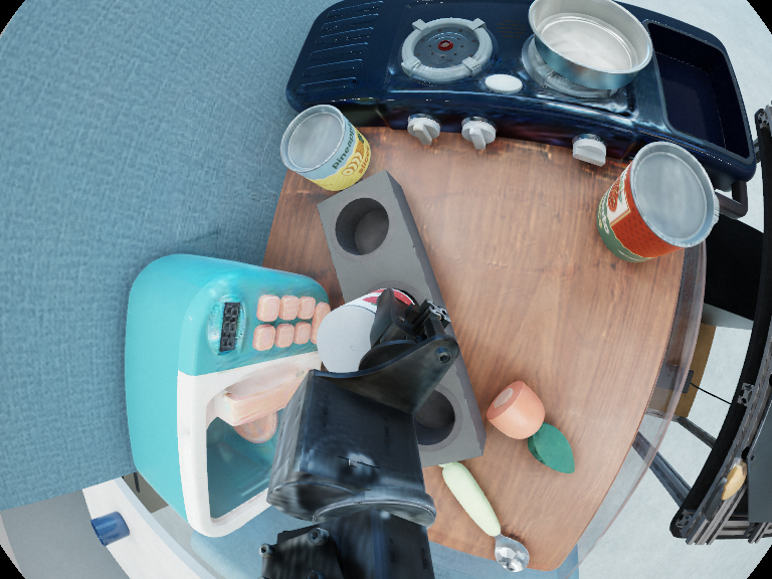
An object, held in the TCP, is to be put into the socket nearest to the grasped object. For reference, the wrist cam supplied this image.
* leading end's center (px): (389, 319)
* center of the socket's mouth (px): (391, 319)
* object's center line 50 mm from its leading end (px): (360, 342)
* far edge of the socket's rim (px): (363, 323)
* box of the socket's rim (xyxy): [362, 288, 422, 351]
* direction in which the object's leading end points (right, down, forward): [0.32, -0.16, 0.94]
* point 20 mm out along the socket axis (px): (381, 321)
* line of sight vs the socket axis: 20°
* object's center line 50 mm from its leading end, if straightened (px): (357, 324)
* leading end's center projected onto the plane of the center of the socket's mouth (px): (394, 319)
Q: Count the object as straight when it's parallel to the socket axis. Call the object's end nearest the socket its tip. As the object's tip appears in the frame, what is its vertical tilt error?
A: Tip tilted up
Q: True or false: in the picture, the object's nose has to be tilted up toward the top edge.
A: False
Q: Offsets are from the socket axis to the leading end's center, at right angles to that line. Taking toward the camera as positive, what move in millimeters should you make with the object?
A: -2 mm
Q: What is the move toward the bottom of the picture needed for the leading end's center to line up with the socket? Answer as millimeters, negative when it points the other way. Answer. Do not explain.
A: 0
